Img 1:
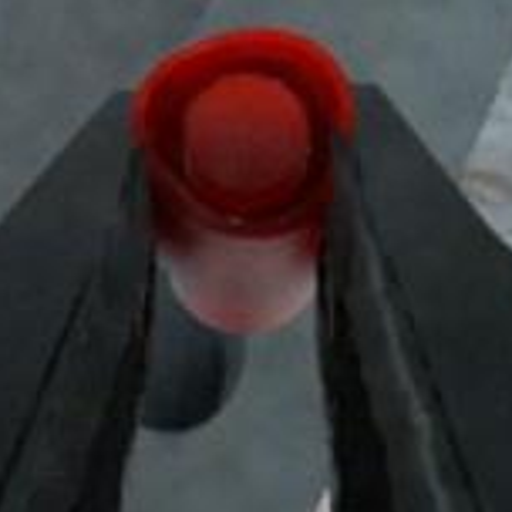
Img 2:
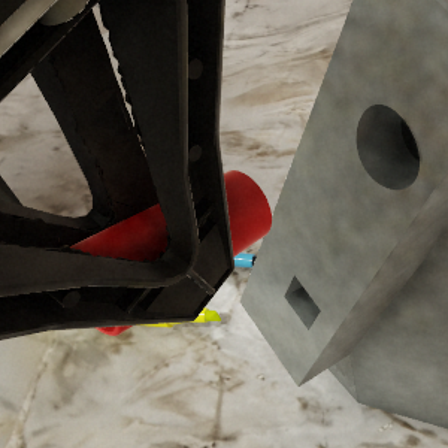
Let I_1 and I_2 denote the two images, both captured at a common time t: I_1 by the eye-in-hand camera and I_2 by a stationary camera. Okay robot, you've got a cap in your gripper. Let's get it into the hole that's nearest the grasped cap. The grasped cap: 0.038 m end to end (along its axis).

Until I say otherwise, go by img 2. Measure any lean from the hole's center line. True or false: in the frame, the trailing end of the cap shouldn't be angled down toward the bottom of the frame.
True
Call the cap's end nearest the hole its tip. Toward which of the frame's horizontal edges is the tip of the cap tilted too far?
Toward the top edge
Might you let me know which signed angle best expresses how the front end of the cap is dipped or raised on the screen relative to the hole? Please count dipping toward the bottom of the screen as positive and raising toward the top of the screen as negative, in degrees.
-6.2°
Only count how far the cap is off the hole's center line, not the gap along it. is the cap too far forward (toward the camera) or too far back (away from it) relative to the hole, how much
too far back, 3.5 mm
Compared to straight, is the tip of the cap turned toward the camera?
No
